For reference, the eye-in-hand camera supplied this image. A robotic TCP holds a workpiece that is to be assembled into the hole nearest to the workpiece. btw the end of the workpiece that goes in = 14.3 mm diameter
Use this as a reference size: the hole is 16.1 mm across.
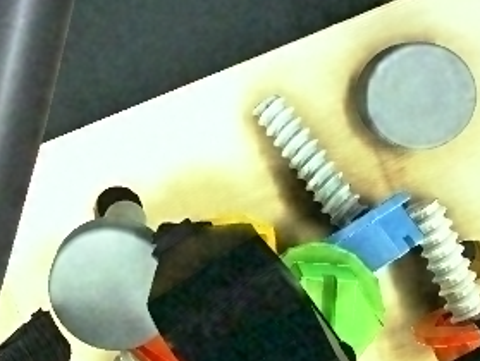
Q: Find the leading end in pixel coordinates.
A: [125, 221]

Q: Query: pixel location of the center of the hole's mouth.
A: [118, 210]

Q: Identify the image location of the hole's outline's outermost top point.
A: [118, 185]

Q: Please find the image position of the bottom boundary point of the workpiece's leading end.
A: [125, 242]

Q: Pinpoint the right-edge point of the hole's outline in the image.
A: [143, 211]

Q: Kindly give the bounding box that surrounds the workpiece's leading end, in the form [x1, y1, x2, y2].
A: [104, 200, 147, 242]

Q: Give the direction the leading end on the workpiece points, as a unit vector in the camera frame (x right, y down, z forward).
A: [0.13, -0.16, 0.98]

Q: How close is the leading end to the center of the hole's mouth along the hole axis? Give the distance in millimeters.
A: Hard to tell from nearly end-on: probably 0 to 24 mm. A look from the side would settle it.

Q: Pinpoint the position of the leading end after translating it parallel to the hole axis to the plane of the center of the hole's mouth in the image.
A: [126, 219]

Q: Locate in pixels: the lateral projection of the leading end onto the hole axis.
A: [117, 212]

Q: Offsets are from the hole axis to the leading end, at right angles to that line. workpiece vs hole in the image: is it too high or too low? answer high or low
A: low

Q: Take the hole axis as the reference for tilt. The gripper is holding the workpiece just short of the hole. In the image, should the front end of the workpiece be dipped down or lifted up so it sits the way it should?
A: down

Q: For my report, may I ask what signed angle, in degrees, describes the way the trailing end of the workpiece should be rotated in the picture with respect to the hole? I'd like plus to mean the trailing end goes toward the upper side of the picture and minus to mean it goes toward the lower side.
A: +7°

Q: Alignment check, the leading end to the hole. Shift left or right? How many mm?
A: 2.6 mm left

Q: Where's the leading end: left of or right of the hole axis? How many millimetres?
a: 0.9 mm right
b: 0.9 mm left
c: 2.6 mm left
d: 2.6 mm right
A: d

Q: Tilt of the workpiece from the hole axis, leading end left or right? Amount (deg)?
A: 1° right
